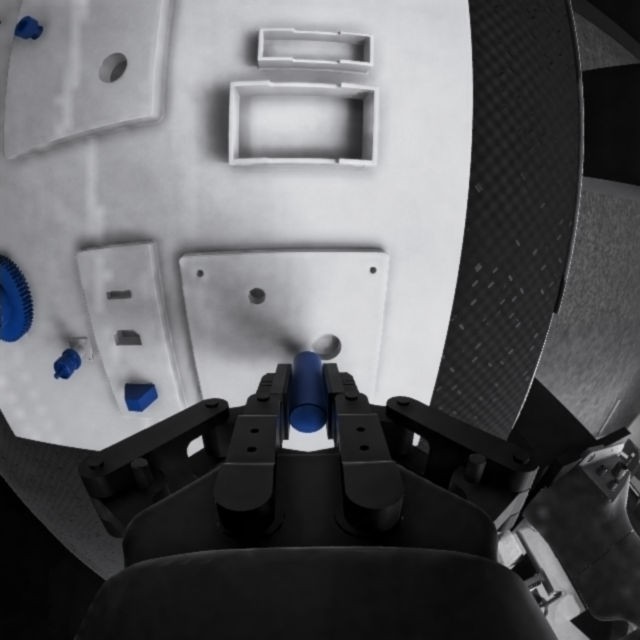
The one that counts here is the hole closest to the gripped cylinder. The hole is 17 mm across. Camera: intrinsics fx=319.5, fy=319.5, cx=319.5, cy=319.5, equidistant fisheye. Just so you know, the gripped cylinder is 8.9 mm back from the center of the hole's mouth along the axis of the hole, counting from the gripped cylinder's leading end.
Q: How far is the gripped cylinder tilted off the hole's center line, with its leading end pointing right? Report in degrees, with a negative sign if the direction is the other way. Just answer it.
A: 3.5
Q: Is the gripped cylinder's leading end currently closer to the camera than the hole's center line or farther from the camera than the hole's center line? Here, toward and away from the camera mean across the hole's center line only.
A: Farther
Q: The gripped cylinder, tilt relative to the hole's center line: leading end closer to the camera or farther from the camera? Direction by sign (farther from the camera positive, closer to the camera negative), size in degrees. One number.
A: 5.0
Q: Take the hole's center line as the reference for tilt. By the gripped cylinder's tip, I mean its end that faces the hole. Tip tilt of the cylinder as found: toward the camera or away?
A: As found, the tip is tilted 5.0° away from the camera.
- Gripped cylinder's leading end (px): (307, 363)
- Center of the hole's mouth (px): (326, 347)
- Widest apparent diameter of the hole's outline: 30 px
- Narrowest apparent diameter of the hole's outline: 26 px
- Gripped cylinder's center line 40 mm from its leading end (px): (307, 406)
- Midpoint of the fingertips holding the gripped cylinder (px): (307, 387)
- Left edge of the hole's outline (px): (311, 350)
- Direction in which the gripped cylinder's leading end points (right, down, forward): [-0.04, -0.35, 0.93]
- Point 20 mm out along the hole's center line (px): (331, 366)
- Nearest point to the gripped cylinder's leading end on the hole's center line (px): (328, 355)
